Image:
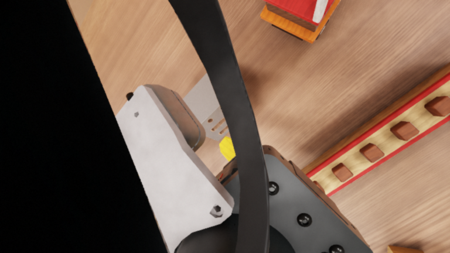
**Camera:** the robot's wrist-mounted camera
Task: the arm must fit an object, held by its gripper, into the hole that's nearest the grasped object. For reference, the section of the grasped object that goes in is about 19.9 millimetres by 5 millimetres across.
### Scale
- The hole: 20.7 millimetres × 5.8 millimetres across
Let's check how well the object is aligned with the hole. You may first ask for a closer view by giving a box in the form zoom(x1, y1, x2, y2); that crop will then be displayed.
zoom(170, 60, 270, 160)
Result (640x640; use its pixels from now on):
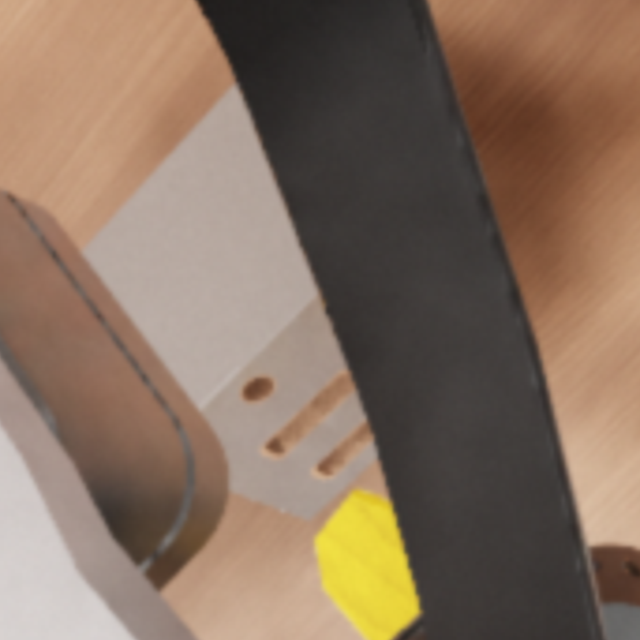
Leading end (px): (340, 514)
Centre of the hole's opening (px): (311, 415)
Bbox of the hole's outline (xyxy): [265, 373, 357, 455]
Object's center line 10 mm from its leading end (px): (369, 557)
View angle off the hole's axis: 53°
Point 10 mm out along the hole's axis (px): (333, 455)
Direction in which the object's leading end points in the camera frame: [-0.48, -0.67, 0.57]
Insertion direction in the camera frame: [-0.40, -0.70, 0.59]
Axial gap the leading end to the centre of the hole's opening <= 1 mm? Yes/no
No
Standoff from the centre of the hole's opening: 21.2 mm
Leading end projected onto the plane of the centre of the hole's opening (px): (293, 425)
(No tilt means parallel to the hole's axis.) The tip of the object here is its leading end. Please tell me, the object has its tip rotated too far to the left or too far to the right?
Too far to the left.
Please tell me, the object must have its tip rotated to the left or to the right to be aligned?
To the right.
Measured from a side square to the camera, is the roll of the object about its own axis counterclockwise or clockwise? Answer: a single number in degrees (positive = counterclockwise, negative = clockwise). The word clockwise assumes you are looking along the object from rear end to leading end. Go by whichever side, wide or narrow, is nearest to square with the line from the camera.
31
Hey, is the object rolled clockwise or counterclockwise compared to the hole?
Counterclockwise
